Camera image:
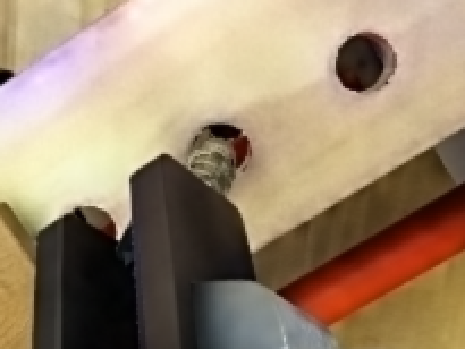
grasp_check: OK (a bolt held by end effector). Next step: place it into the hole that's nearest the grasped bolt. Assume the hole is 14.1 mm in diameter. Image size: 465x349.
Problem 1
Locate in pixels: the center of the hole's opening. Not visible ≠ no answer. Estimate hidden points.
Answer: (221, 152)
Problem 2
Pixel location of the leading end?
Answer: (218, 152)
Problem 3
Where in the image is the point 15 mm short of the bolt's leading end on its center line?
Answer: (206, 178)
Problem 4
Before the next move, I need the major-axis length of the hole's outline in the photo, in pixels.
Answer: 57 px
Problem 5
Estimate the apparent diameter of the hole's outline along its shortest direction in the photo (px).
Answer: 56 px
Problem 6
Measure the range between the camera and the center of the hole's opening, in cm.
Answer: 15.7 cm
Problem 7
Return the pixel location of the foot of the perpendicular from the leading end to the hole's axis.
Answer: (221, 153)
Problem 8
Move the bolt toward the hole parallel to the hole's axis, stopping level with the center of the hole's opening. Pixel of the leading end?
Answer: (218, 150)
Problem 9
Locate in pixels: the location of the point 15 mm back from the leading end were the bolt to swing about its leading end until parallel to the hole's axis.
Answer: (218, 159)
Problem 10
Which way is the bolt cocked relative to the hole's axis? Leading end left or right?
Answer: right
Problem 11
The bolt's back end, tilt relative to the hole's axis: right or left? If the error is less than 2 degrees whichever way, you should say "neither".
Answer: left
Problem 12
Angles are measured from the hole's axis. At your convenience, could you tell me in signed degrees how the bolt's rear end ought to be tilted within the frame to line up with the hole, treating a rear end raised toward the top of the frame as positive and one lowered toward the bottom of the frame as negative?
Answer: +17°
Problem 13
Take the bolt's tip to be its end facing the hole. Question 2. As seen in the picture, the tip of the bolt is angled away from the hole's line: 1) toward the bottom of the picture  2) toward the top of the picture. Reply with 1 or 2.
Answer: 2
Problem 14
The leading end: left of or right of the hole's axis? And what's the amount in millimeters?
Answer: left, 0.6 mm
